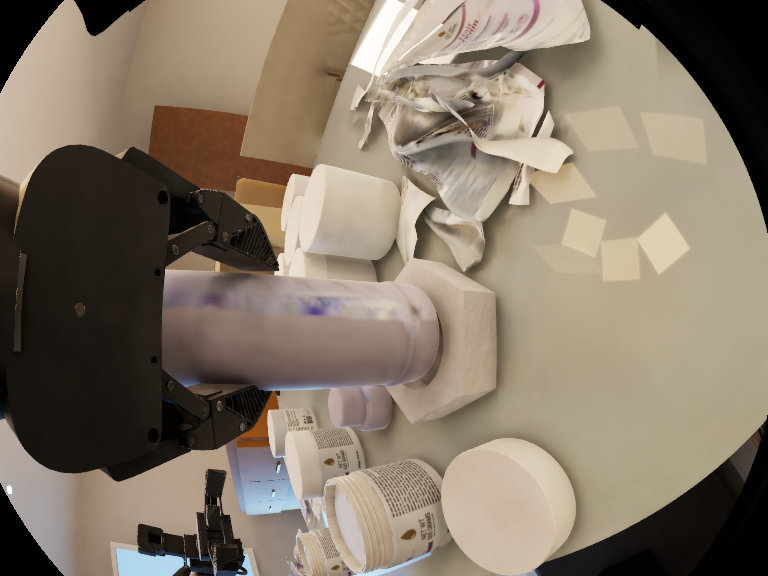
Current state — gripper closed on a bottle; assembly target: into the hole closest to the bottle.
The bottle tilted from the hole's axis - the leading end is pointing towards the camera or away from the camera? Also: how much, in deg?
0°

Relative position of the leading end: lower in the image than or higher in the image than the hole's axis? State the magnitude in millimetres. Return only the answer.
6.5 mm higher

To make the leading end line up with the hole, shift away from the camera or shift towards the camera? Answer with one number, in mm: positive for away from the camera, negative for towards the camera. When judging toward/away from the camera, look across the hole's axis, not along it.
5.7

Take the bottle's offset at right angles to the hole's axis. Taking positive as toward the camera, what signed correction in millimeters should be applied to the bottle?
-5.7 mm

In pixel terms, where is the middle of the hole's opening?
[411, 341]

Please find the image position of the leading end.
[411, 333]

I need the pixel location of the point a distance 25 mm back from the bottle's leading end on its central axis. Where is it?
[383, 333]

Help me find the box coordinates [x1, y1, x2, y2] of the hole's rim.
[387, 293, 443, 389]

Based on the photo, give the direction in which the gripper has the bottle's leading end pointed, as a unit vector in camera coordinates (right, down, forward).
[0.87, 0.07, 0.49]

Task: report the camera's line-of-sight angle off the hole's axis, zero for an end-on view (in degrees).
55

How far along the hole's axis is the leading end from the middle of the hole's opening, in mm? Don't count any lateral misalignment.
3.3 mm

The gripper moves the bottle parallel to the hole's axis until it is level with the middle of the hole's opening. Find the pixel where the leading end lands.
[415, 333]

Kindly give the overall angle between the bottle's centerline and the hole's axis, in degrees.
0
